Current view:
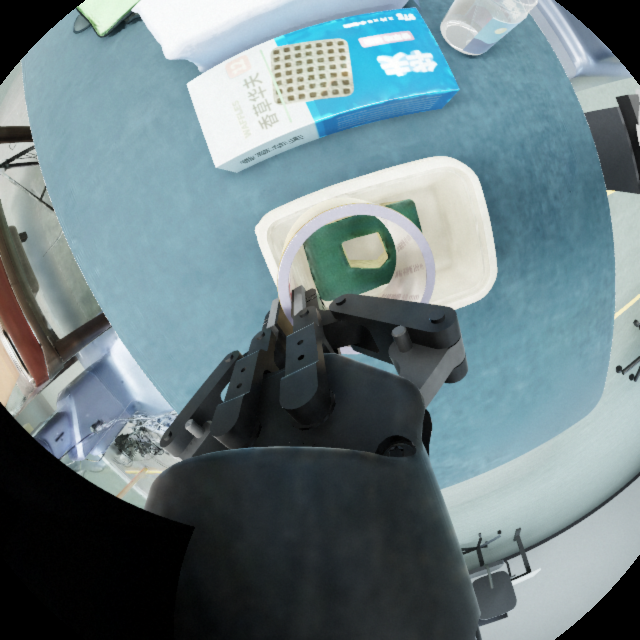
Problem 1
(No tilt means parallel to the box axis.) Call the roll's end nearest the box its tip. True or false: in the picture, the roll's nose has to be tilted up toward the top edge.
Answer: False
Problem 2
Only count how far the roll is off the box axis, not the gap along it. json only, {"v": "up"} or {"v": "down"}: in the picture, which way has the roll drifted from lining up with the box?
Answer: {"v": "down"}
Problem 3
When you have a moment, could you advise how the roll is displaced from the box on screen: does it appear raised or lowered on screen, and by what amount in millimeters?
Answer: Lowered, 1.9 mm
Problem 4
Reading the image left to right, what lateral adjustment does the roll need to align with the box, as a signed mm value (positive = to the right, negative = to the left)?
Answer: +34.0 mm
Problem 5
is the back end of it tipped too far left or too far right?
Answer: right
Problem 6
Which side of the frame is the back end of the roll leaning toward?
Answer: Right
